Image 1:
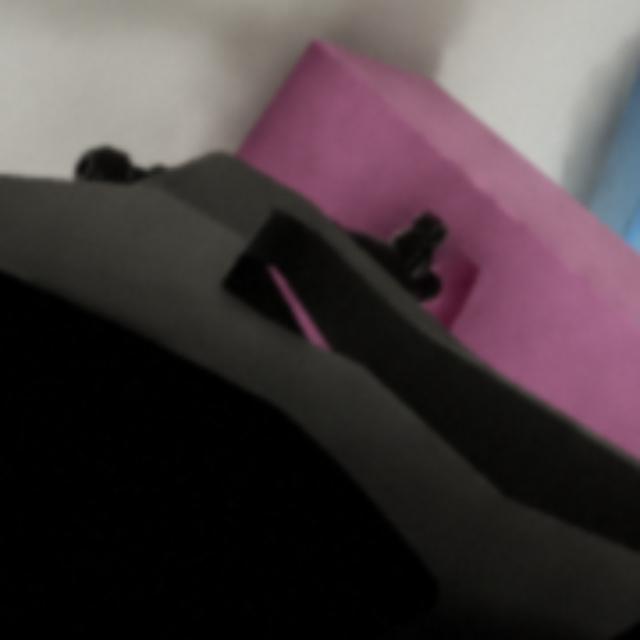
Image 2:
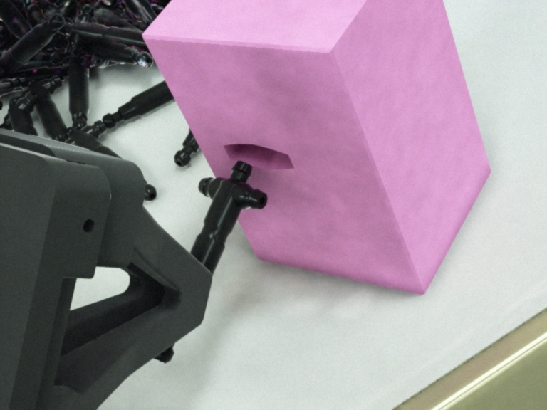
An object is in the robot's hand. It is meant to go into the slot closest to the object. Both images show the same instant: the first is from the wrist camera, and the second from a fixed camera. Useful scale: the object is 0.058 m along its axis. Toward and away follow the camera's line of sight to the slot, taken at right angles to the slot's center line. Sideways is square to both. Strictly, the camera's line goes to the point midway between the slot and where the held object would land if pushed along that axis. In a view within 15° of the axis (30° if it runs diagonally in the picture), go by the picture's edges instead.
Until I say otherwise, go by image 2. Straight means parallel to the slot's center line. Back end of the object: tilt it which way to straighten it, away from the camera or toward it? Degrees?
Toward the camera, 18°
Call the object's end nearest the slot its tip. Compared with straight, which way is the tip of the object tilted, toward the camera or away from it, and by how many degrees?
Toward the camera, 18°
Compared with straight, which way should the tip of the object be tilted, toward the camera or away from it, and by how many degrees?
Away from the camera, 18°
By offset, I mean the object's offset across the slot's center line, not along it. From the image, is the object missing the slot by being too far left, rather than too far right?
Yes
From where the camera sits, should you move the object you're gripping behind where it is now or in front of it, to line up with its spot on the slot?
In front
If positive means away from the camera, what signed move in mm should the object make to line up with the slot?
-3.8 mm
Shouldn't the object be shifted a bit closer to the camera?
Yes
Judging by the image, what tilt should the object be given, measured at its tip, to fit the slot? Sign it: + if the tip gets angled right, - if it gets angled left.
12°
